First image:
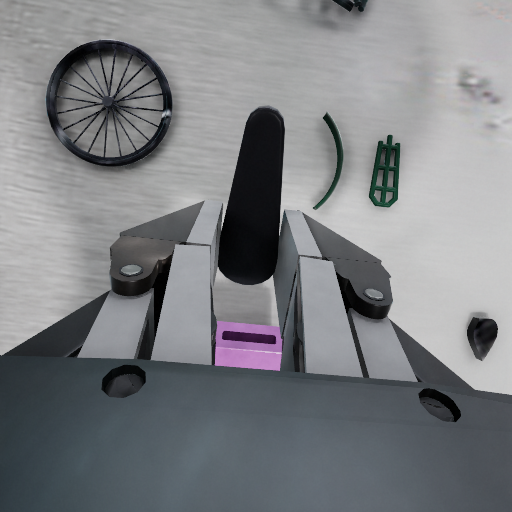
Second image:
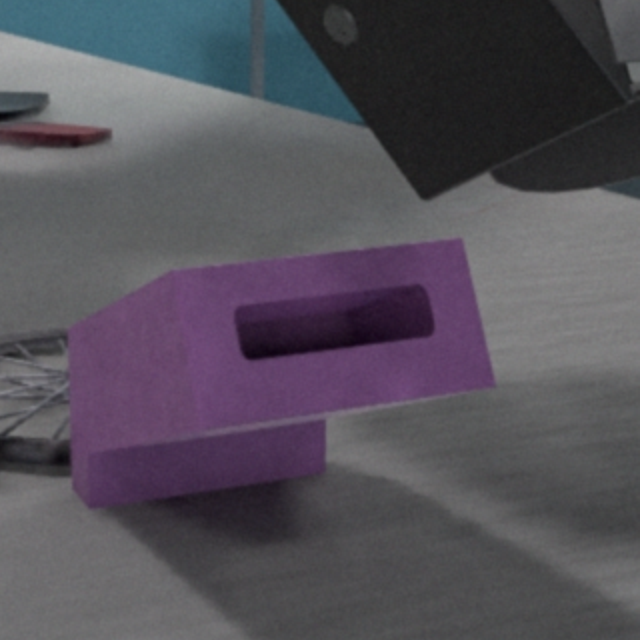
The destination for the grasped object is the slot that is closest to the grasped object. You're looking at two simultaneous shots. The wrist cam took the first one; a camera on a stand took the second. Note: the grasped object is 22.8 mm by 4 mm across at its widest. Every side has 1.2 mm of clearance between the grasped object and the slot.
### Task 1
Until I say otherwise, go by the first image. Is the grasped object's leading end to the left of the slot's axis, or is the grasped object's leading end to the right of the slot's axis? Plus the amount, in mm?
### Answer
5.2 mm left
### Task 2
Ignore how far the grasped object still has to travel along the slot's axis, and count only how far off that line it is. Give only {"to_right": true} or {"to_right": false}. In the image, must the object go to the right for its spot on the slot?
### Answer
{"to_right": true}
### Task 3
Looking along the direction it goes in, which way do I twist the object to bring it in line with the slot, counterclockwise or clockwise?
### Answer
Twist it 4° counterclockwise.
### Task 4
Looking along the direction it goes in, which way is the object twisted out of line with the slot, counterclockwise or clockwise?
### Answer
It's twisted 4° clockwise out of line.
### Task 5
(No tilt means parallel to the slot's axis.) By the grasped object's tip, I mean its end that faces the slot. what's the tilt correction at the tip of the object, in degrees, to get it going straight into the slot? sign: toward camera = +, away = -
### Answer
+12°
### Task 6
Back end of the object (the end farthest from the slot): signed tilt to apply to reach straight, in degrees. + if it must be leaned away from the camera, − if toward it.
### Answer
12°
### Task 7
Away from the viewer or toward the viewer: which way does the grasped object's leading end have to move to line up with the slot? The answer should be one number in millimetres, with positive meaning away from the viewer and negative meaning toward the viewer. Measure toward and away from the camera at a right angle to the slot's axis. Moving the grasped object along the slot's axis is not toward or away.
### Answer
7.8
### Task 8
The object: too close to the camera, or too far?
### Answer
Too close
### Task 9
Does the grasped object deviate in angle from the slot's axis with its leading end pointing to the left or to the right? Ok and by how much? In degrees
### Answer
1° left
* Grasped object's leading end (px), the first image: (243, 282)
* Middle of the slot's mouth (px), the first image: (249, 337)
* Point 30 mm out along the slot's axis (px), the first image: (256, 281)
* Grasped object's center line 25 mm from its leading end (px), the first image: (250, 229)
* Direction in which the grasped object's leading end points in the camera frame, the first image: [-0.12, 0.78, 0.61]
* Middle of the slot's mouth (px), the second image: (336, 321)
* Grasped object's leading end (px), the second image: (543, 178)
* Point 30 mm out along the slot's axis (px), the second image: (488, 270)
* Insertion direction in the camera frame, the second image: [-0.22, 0.24, 0.95]
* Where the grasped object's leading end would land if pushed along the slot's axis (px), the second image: (364, 253)
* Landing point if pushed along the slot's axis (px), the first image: (236, 347)
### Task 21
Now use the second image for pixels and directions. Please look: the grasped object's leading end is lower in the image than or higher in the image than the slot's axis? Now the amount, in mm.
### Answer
6.2 mm higher
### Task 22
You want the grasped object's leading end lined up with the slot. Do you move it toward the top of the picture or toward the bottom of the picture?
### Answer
Down
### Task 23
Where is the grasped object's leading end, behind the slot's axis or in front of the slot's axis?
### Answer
Behind
